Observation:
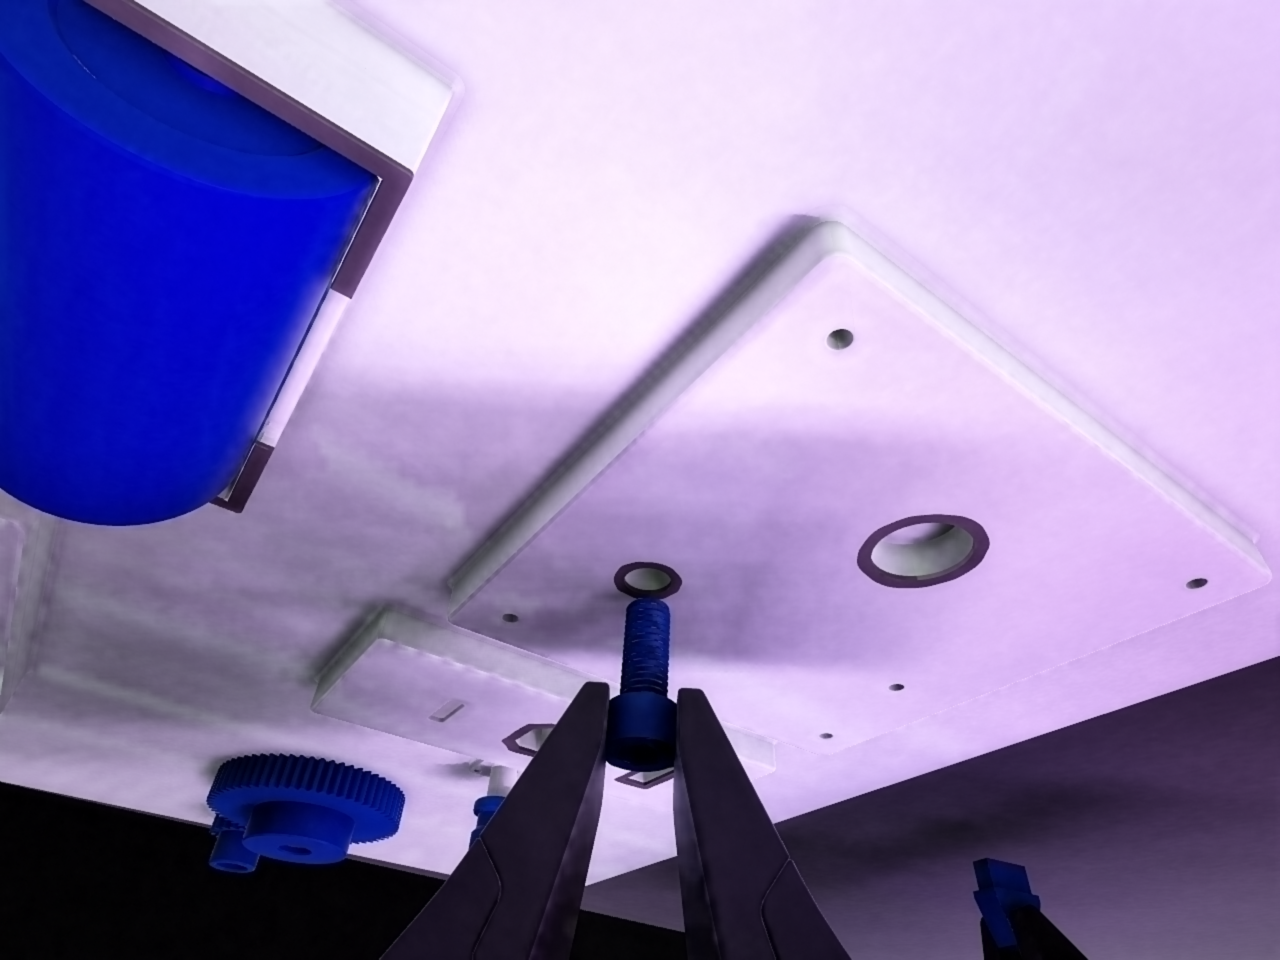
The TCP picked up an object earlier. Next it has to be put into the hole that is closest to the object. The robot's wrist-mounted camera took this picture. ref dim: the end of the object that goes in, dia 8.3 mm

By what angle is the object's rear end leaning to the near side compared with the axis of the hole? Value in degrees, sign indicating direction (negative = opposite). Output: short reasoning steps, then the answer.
If it were straight, the object would be seen about 59° from end-on
It's seen about 55° from end-on
Its rear end leans 59 - 55 = 4° to the near side, so its leading end points to the far side
Answer: 4
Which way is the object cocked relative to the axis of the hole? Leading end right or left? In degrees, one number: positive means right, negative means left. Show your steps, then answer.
Leading end at (648, 610)
20 mm back along its center line: (642, 709)
If it were straight, that would be at (644, 712)
The difference has a component of 1.7 px left
At about 5.91 px/mm, that's 1.7 / 5.91 = 0.3 mm
Its rear end leans asin(0.3 / 20) = 1° that way, so its leading end points right
Answer: 1
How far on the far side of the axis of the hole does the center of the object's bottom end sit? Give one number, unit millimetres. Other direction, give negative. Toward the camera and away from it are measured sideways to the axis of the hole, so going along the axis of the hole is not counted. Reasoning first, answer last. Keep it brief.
Leading end at (648, 610), hole at (647, 581)
Gap along the axis ≈ 4.3 mm
Pushed straight in, it lands at (649, 590)
Its miss has a component of 9.3 px to the far side
Scale that way ≈ 2.9 px/mm
Offset = 9.3 / 2.9 = 3.2 mm
Answer: 3.2
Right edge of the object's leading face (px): (670, 611)
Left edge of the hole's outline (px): (624, 580)
